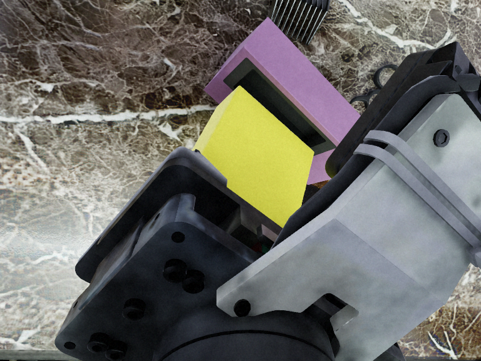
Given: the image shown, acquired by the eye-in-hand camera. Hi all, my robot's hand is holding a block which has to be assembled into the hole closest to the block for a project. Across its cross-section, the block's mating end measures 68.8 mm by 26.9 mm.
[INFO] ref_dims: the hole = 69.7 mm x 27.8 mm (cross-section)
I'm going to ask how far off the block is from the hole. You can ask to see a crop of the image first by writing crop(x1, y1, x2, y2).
crop(190, 40, 400, 250)
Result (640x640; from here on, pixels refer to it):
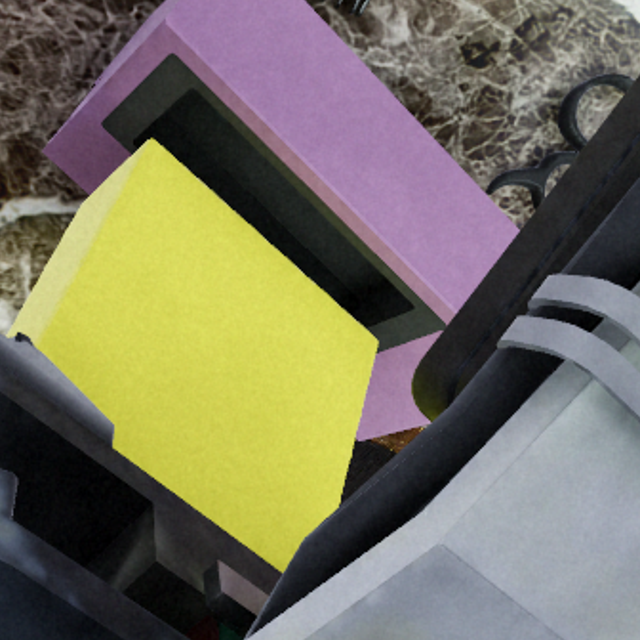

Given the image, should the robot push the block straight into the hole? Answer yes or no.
No. Swing the block's rear end 8° left and 13° to the far side, pivoting on its leading end. Shift the block 1.9 mm right and 3.0 mm to the near side. Then push it straight in.

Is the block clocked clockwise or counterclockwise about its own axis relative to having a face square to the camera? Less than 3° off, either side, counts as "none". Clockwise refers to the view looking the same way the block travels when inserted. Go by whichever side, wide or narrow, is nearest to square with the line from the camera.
Clockwise

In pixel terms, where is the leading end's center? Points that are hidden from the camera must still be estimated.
(232, 271)

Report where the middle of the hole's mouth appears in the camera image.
(272, 224)

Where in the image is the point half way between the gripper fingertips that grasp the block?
(142, 468)

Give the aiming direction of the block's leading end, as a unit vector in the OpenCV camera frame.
[0.30, -0.73, 0.61]

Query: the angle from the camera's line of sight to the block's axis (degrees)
43°

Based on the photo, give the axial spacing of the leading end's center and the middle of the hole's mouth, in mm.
14.5 mm

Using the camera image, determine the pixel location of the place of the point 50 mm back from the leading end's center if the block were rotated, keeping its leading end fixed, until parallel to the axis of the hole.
(120, 444)

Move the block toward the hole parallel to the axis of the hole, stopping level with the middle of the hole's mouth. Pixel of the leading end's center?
(261, 227)
